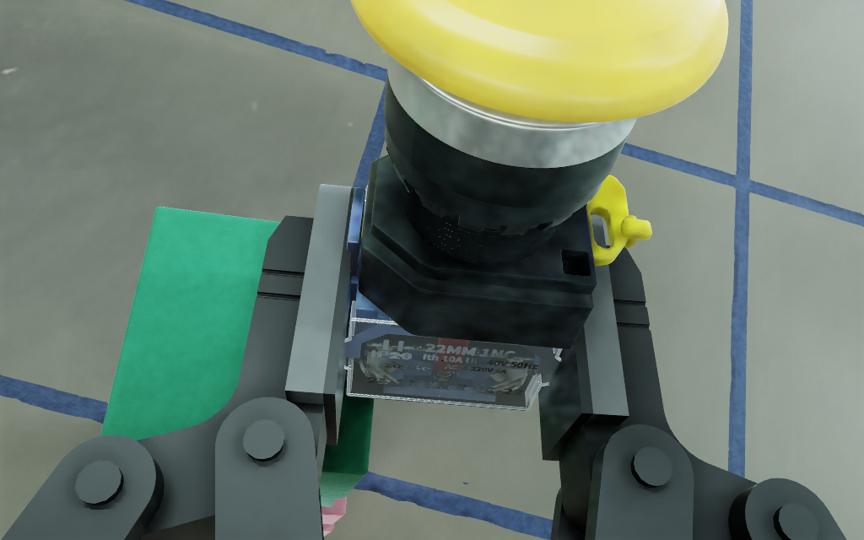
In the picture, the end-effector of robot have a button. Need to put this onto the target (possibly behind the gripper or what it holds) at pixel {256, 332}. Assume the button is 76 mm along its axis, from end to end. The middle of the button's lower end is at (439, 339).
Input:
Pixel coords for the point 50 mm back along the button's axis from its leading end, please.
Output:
(492, 137)
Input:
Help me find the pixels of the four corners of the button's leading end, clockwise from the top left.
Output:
(351, 272), (529, 289), (537, 414), (336, 397)
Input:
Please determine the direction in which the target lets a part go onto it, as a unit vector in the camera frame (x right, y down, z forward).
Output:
[-0.19, 0.39, 0.90]
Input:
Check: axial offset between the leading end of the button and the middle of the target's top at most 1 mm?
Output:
no
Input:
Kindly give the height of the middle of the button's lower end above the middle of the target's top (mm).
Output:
11 mm
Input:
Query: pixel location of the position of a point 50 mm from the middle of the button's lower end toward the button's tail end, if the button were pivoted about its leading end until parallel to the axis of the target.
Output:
(525, 214)
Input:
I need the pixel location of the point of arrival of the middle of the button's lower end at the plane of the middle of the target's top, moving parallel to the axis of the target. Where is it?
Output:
(428, 355)
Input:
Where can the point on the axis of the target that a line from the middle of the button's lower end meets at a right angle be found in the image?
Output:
(254, 314)
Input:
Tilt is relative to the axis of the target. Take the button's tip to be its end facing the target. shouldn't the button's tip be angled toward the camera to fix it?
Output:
no
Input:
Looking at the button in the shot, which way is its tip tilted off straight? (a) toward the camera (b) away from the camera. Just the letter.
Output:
a
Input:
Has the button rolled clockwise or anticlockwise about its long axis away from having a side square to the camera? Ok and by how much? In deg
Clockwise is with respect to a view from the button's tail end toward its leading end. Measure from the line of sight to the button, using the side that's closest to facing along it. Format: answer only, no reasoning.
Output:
anticlockwise, 11 deg
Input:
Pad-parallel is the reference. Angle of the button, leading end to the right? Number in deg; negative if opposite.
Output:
-1
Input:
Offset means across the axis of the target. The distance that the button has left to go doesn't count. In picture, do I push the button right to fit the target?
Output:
No
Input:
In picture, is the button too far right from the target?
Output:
Yes
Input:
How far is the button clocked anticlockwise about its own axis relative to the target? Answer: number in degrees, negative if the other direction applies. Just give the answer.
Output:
-1
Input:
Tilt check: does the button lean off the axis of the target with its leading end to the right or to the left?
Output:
right
